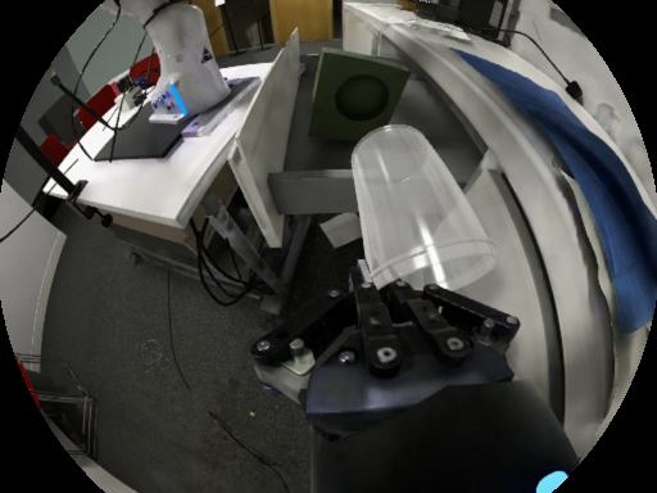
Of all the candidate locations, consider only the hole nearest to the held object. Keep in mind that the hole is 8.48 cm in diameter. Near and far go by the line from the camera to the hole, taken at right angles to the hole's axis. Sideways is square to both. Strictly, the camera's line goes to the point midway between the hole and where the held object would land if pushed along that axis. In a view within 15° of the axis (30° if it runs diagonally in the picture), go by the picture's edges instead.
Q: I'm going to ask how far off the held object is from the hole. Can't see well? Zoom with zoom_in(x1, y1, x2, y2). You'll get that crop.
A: zoom_in(270, 40, 580, 350)
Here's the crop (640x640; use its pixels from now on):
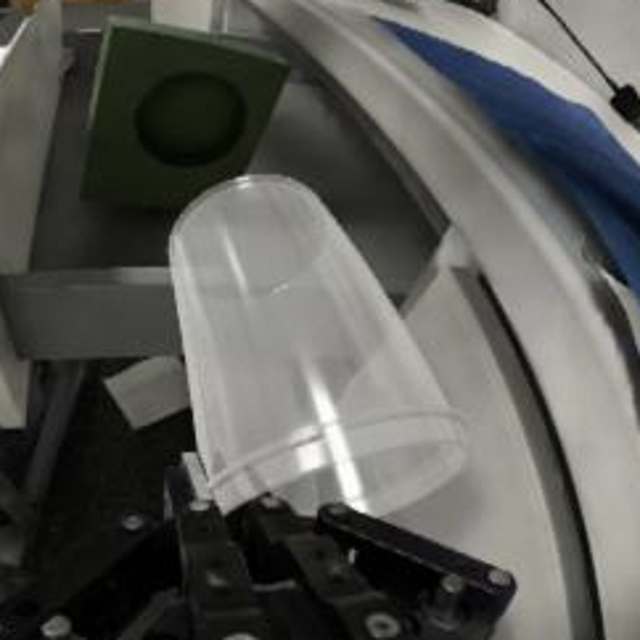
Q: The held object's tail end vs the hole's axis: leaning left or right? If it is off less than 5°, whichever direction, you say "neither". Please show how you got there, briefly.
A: Leading end at (249, 241)
50 mm back along its center line: (282, 320)
If it were straight, that would be at (281, 321)
The difference has a component of 0.8 px right
At about 2.36 px/mm, that's 0.8 / 2.36 = 0.3 mm
Its tail end leans asin(0.3 / 50) = 0° that way
=> neither
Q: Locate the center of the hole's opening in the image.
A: (192, 121)
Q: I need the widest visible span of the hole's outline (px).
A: 113 px
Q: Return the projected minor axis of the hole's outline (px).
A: 95 px
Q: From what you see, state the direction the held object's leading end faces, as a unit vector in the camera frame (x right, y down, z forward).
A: [-0.11, -0.88, 0.46]
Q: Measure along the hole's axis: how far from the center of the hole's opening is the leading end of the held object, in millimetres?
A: Unclear at this size: roughly 155 to 193 mm. A closer look would settle it.
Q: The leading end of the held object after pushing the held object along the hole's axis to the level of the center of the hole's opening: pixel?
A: (183, 103)
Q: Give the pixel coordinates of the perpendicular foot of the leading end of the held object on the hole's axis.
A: (258, 264)
